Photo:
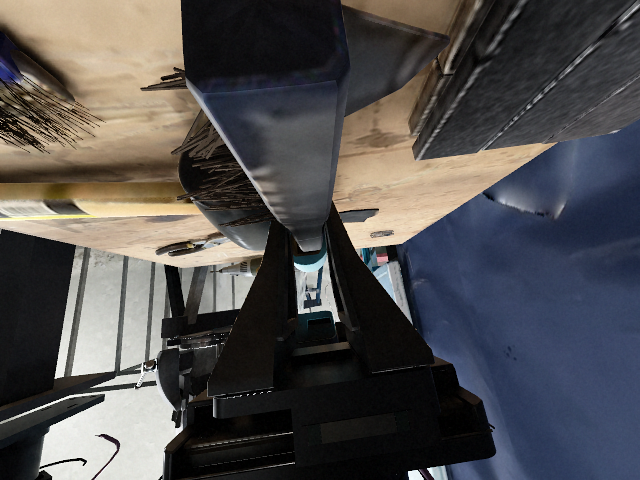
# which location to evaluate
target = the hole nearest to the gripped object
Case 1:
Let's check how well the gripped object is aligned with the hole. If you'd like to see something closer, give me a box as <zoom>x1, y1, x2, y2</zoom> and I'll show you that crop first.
<zoom>270, 180, 370, 280</zoom>
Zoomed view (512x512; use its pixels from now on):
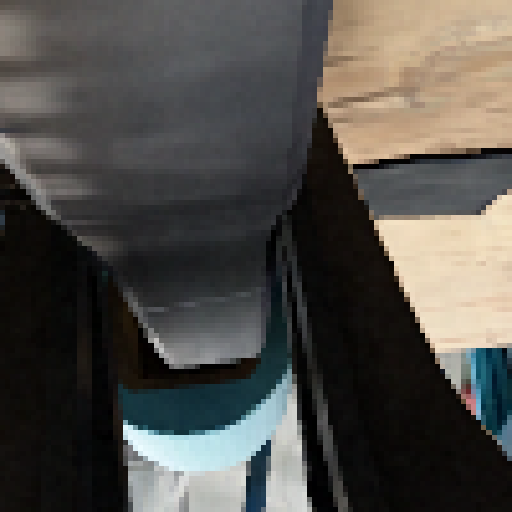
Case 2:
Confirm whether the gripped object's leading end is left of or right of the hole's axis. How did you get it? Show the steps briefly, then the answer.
Leading end at (209, 315), hole at (181, 320)
Gap along the axis ≈ 5.7 mm
Pushed straight in, it lands at (210, 323)
Its miss has a component of 28.6 px right
Scale that way ≈ 5.24 px/mm
Offset = 28.6 / 5.24 = 5.5 mm
=> right
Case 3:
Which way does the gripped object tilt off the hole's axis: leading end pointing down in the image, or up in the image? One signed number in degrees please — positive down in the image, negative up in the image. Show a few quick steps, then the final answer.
Leading end at (209, 315)
50 mm back along its center line: (196, 260)
If it were straight, that would be at (194, 232)
The difference has a component of 27.1 px down in the image
At about 6.64 px/mm, that's 27.1 / 6.64 = 4.1 mm
Its rear end leans asin(4.1 / 50) = 5° that way, so its leading end points up in the image
=> -5
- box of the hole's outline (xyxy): [117, 261, 247, 381]
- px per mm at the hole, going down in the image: 5.1
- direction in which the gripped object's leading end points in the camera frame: [-0.01, 0.17, 0.99]
